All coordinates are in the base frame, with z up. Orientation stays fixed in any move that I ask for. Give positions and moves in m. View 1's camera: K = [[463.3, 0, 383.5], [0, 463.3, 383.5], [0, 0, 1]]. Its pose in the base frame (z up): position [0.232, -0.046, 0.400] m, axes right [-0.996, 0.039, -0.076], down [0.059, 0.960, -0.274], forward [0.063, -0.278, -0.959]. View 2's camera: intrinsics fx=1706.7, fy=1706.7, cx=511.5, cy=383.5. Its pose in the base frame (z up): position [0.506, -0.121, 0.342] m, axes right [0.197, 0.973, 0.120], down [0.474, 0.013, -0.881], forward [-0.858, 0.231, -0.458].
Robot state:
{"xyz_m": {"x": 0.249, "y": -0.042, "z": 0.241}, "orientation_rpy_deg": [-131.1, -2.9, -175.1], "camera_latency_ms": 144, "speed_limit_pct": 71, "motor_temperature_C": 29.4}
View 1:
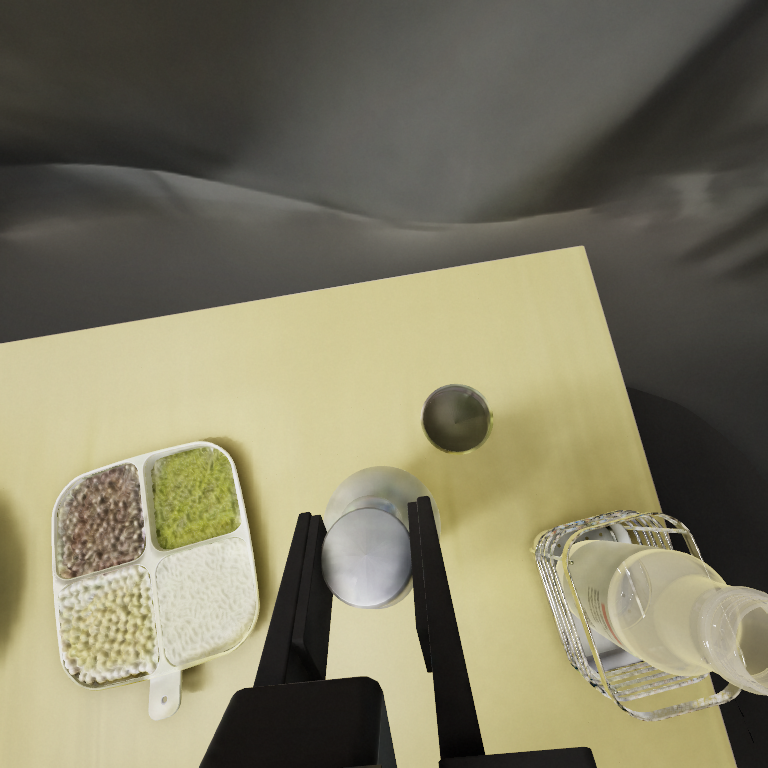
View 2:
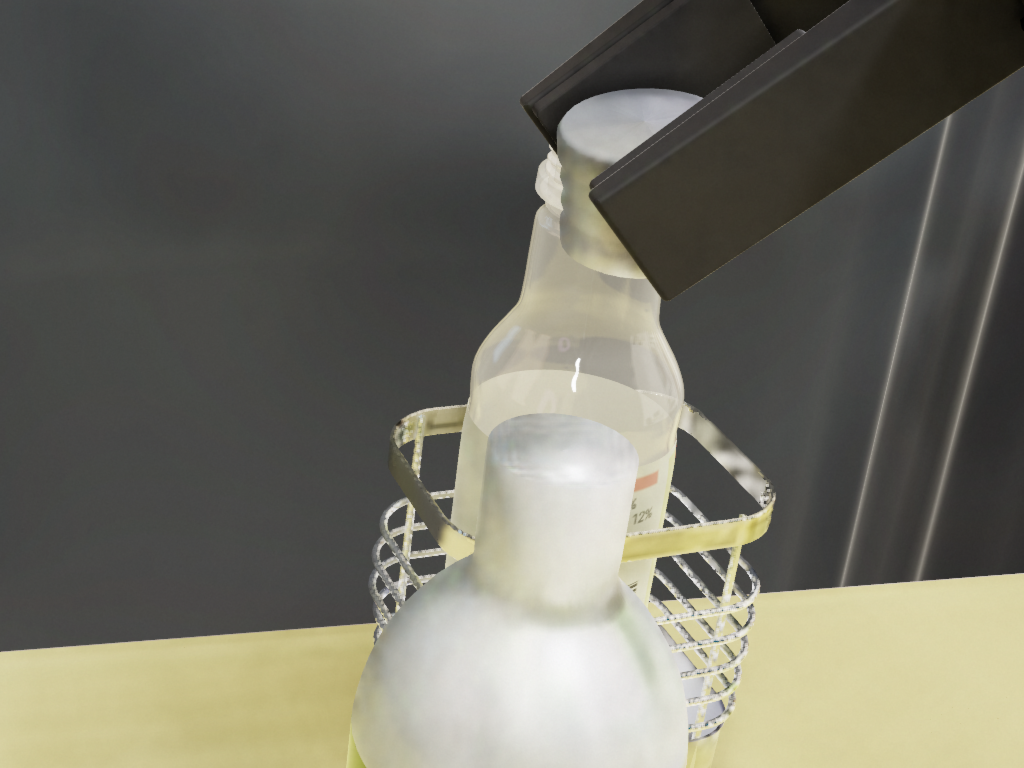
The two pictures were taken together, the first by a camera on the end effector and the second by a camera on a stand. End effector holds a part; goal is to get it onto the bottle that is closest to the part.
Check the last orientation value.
[-131.1, -2.9, -175.1]

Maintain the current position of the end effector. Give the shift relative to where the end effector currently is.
{"x": 0.000, "y": 0.000, "z": 0.000}

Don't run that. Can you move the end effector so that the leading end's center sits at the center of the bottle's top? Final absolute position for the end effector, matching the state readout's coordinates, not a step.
{"x": 0.255, "y": -0.053, "z": 0.203}
